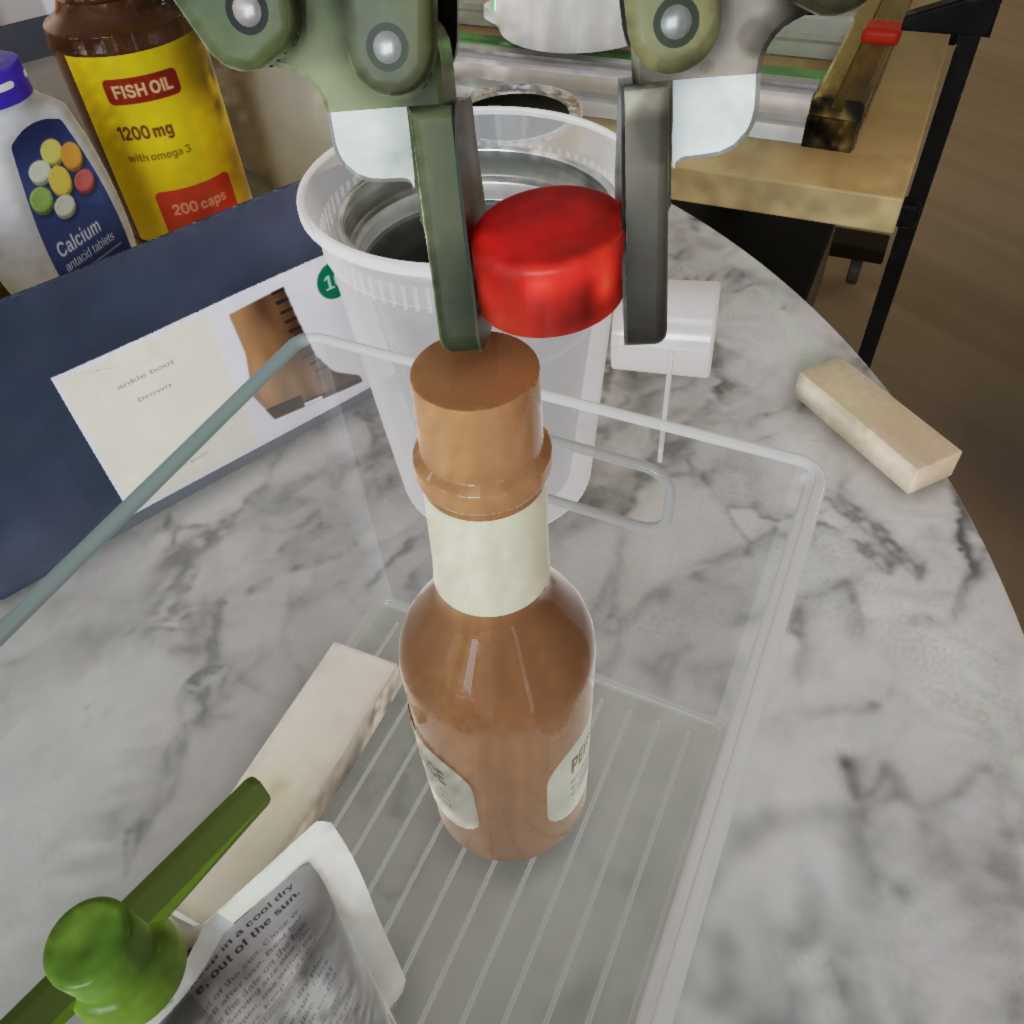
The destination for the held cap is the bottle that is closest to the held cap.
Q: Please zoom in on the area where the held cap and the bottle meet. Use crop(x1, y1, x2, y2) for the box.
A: crop(290, 100, 740, 550)
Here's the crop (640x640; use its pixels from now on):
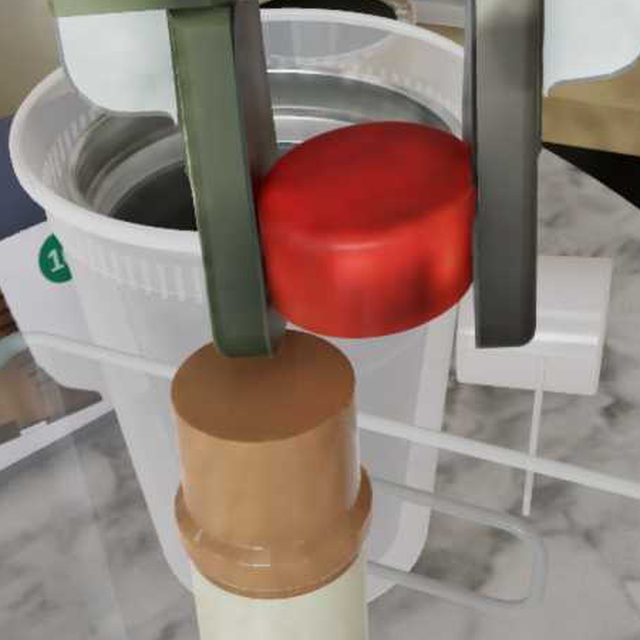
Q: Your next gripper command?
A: Swing the held cap's top 4° right, pivoting on its leading end. Move the held cap 13.7 mm left and 3.7 mm toward the camera. Then slide it straight on.
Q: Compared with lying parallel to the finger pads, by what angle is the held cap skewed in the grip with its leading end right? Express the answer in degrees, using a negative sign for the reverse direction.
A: 1
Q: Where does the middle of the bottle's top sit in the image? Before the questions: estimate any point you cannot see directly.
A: [261, 381]
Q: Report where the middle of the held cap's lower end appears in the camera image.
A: [371, 272]
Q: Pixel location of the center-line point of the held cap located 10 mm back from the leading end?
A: [363, 193]
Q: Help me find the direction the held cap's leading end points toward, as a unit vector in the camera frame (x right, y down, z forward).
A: [0.12, 0.66, 0.74]
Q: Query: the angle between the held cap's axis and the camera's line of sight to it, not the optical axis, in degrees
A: 57
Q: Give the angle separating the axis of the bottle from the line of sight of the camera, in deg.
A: 53
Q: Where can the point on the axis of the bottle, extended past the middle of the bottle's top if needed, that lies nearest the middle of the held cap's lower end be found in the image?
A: [252, 298]
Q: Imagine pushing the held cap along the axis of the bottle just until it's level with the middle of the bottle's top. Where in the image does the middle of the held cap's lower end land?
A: [373, 355]
